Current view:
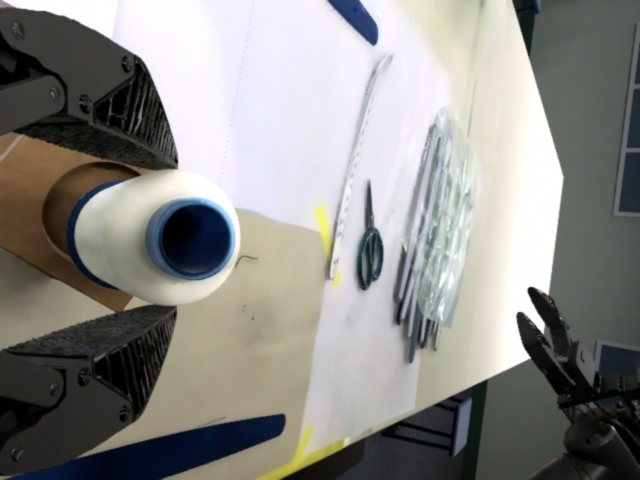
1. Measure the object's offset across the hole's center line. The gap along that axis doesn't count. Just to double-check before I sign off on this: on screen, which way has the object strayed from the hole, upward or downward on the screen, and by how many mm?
Downward, 5.7 mm

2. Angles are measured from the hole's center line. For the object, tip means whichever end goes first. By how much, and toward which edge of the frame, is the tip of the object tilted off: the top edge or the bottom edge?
13° toward the bottom edge

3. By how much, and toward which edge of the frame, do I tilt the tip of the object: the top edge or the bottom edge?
13° toward the top edge

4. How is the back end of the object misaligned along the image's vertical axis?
Tilted up

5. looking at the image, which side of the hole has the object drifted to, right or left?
right

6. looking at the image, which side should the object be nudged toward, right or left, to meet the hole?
left

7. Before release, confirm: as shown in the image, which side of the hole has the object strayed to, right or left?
Right

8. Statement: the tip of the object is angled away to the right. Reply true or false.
false

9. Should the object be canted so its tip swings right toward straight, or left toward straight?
Right

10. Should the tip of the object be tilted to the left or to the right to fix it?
The tip should be tilted to the right.
